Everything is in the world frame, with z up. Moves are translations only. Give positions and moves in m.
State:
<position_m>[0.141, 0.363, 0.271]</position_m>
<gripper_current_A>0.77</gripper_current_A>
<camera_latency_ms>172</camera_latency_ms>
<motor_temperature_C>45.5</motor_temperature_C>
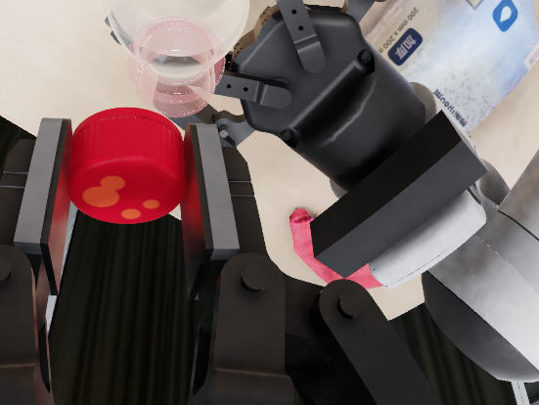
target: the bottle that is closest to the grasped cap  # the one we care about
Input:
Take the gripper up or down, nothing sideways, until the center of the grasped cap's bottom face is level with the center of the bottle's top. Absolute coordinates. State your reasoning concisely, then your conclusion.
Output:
Now at [0.141, 0.363, 0.271]
Move by [0.000, 0.000, -0.028]
x: 0.141 + 0.000 = 0.141
y: 0.363 + 0.000 = 0.363
z: 0.271 - 0.028 = 0.243
Answer: [0.141, 0.363, 0.243]
